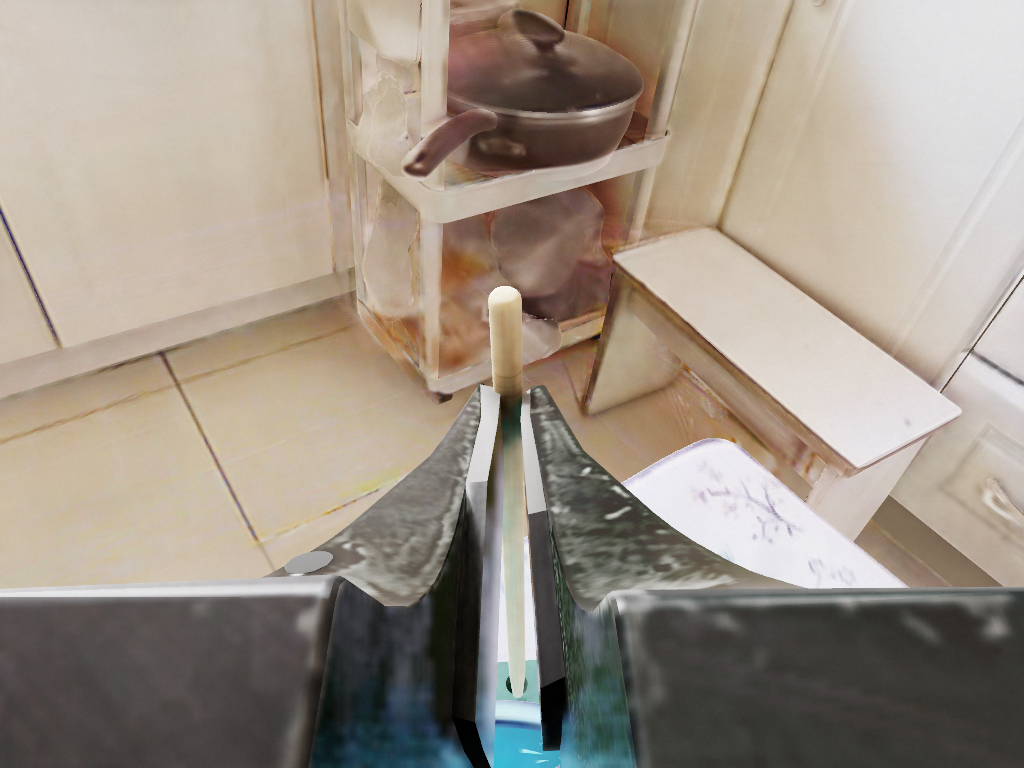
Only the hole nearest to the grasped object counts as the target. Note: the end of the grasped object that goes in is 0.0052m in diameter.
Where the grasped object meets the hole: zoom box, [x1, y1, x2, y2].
[470, 650, 570, 750]
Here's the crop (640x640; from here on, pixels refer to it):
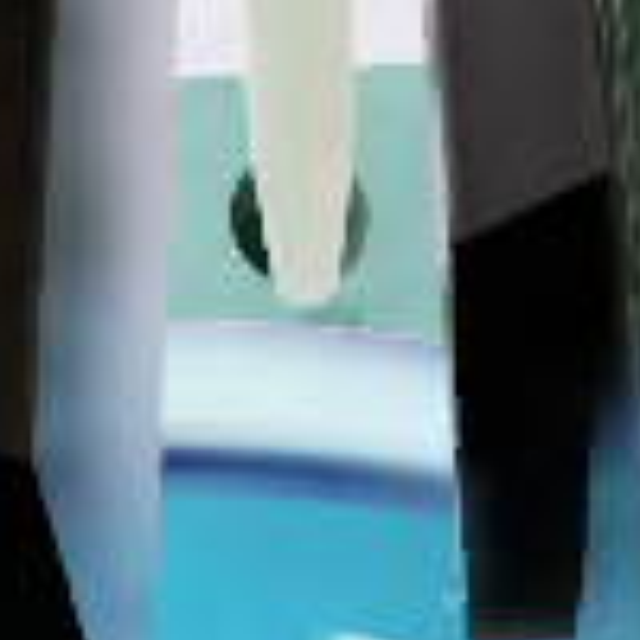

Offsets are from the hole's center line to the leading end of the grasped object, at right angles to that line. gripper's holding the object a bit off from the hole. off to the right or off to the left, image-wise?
to the right

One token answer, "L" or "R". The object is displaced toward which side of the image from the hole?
R

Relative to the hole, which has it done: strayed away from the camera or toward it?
toward

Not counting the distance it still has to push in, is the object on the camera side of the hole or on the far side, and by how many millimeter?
On the camera side, 4.4 mm.

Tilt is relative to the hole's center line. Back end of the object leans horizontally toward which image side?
Left

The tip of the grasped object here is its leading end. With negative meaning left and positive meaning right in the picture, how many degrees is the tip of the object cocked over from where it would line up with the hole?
5°
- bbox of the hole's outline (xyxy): [228, 146, 370, 288]

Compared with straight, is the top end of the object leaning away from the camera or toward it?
Toward

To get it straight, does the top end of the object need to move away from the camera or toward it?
Away
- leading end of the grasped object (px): (306, 279)
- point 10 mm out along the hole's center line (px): (316, 140)
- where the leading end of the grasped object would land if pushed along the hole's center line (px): (303, 295)
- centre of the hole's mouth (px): (300, 216)
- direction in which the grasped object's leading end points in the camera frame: [0.02, 0.67, 0.74]
